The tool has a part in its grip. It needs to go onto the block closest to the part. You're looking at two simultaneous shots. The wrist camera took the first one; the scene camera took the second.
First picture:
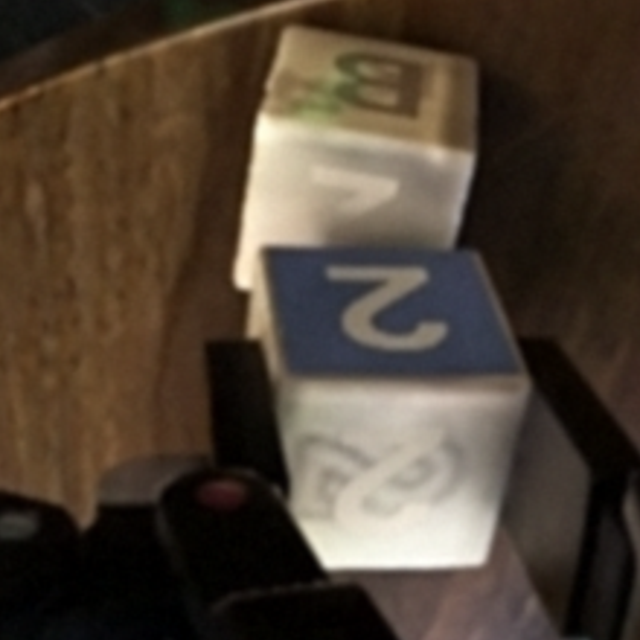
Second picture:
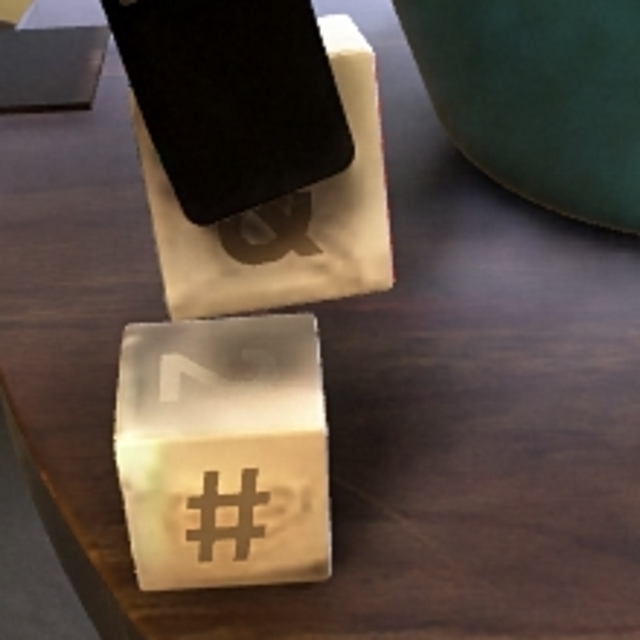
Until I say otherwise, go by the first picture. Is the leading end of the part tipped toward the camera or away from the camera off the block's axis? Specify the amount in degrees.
Away, 4°
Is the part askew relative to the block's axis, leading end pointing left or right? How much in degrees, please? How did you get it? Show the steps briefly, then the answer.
Leading end at (354, 337)
20 mm back along its center line: (377, 431)
If it were straight, that would be at (339, 436)
The difference has a component of 36.9 px right
At about 8.11 px/mm, that's 36.9 / 8.11 = 4.5 mm
Its rear end leans asin(4.5 / 20) = 13° that way, so its leading end points left
Answer: Left, 13°
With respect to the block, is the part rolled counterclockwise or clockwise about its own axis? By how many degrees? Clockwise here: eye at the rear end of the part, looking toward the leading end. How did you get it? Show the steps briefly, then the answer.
Across its leading end, its midline runs from (245, 335) to (460, 338)
Matched to the block, that would run from (246, 331) to (459, 342)
So it's rolled about 3° counterclockwise
Answer: Counterclockwise, 3°
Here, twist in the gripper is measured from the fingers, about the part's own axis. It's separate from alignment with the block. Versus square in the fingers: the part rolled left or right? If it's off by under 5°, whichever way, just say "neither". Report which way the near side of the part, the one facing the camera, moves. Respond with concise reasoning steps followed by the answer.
Across its leading end, its midline runs from (245, 335) to (460, 338)
Square in the fingers, that would run from (245, 337) to (461, 336)
So it's rolled about 1° right
Answer: neither
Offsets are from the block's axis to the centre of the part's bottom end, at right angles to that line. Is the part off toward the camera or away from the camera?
away from the camera
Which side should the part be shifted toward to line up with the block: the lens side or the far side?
the lens side
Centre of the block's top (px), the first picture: (349, 224)
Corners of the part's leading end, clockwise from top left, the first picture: (255, 240), (479, 245), (442, 423), (236, 422)
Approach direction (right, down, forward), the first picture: [0.23, -0.50, 0.84]
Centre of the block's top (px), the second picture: (218, 371)
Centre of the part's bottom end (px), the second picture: (275, 274)
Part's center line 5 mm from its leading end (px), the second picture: (270, 238)
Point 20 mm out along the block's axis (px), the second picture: (206, 246)
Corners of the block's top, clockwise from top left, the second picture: (121, 321), (315, 308), (327, 427), (111, 441)
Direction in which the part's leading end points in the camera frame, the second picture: [0.14, 0.83, 0.54]
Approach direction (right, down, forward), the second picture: [0.06, 0.69, 0.72]
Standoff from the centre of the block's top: 13.1 mm
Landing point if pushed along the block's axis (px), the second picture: (280, 354)
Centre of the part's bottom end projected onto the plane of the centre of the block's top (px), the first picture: (362, 281)
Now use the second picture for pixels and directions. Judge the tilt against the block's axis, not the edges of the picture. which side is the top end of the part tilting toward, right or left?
left
